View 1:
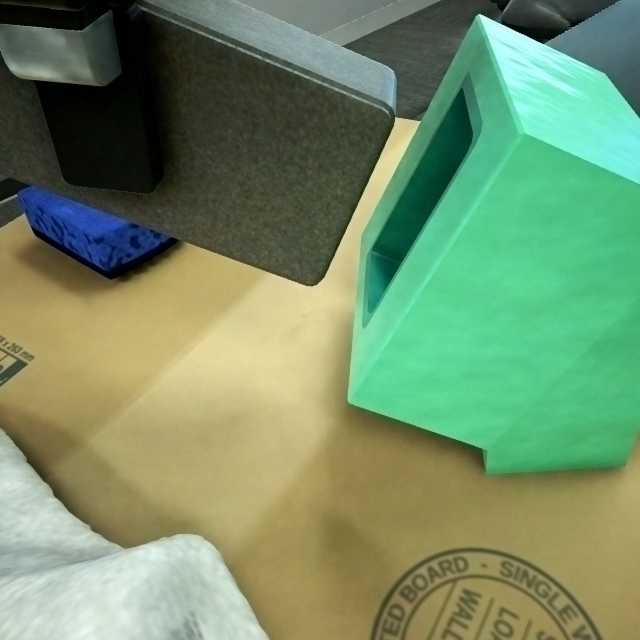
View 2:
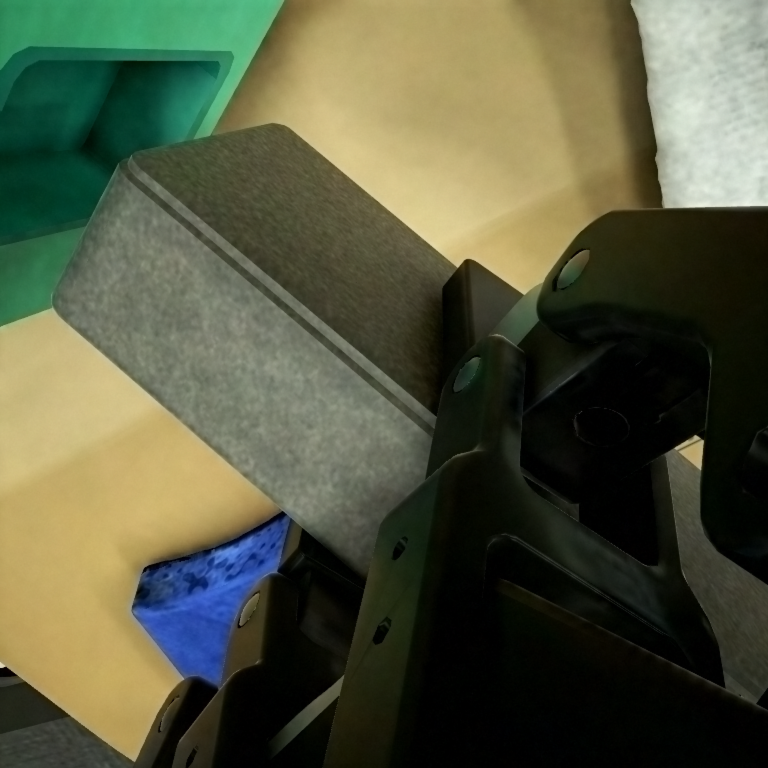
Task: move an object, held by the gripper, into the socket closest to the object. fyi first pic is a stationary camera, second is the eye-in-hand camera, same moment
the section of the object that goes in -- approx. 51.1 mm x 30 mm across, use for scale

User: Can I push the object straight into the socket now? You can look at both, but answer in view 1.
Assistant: Yes. It's lined up and straight, so slide it straight in.

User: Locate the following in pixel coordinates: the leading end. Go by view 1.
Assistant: x=359, y=185

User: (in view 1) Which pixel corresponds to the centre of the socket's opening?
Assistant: x=412, y=206

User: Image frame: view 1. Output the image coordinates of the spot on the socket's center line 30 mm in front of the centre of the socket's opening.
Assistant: x=303, y=162

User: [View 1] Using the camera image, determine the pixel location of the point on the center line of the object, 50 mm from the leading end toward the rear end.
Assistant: x=165, y=110

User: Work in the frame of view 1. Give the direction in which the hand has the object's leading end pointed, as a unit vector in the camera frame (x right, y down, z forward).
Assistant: [0.93, 0.33, 0.14]

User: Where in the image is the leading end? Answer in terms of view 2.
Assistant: x=169, y=201

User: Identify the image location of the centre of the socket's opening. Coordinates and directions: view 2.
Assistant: x=100, y=146

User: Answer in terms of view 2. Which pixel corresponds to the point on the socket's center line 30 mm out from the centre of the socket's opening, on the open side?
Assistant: x=237, y=259

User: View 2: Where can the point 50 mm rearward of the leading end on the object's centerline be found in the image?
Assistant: x=402, y=394

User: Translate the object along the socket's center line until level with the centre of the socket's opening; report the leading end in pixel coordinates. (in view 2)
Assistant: x=101, y=145

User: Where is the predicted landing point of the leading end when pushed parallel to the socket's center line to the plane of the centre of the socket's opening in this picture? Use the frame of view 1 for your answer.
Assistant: x=412, y=207
